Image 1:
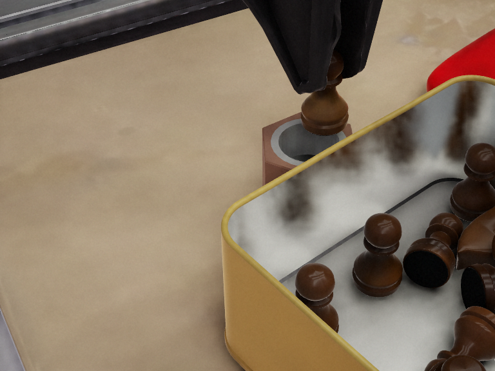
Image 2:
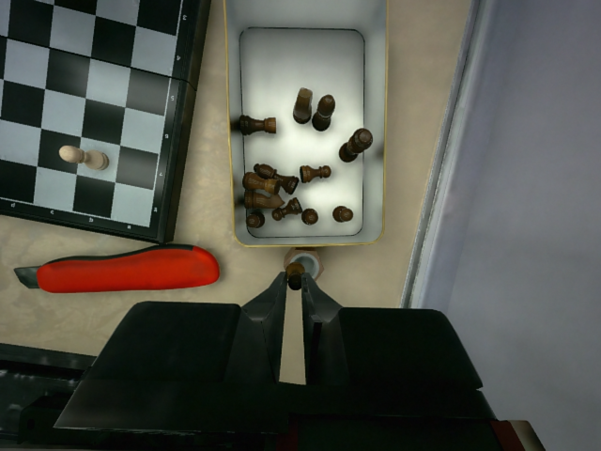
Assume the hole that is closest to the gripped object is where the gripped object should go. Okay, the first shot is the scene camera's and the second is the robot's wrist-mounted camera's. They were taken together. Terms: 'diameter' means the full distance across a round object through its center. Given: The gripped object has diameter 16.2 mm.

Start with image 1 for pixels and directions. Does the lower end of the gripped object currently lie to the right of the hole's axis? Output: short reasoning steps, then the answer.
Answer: Leading end at [324, 123], hole at [309, 141]
Gap along the axis ≈ 3.8 mm
Pushed straight in, it lands at [323, 132]
Its miss has a component of 14.4 px to the right
Scale that way ≈ 2.93 px/mm
Offset = 14.4 / 2.93 = 4.9 mm
Answer: Yes

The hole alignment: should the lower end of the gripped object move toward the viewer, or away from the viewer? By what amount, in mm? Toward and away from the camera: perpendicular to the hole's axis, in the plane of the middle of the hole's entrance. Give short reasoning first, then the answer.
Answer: Image 1: leading end at [324, 123], hole at [309, 141]
Image 2: leading end at [295, 270], hole at [304, 268]
Let g be the gap along the axis, d the offset away from image 1's camera, and s the offset to the right in image 1
s ≈ 4.9 mm
In image 1 it looks 6.5 mm out along the axis: 0.77 g + 0.64 d - 0.01 s = 6.5
In image 2 it looks -7.4 mm across the axis (right is positive): -0.82 d - 0.57 s = -7.4
Solving: g = 3.8 mm, d = 5.6 mm
Answer: 5.6 mm toward

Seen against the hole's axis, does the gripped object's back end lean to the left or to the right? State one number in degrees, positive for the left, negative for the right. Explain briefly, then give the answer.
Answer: Leading end at [324, 123]
10 mm back along its center line: [324, 99]
If it were straight, that would be at [325, 99]
The difference has a component of 0.9 px to the left
At about 3.01 px/mm, that's 0.9 / 3.01 = 0.3 mm
Its back end leans asin(0.3 / 10) = 2° that way, so its leading end points to the right
Answer: 2
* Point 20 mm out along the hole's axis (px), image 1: [311, 94]
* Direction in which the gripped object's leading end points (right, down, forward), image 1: [0.04, 0.77, 0.64]
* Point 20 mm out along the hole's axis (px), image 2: [305, 275]
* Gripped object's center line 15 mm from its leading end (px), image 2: [295, 277]
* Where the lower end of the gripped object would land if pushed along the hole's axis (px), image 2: [295, 269]
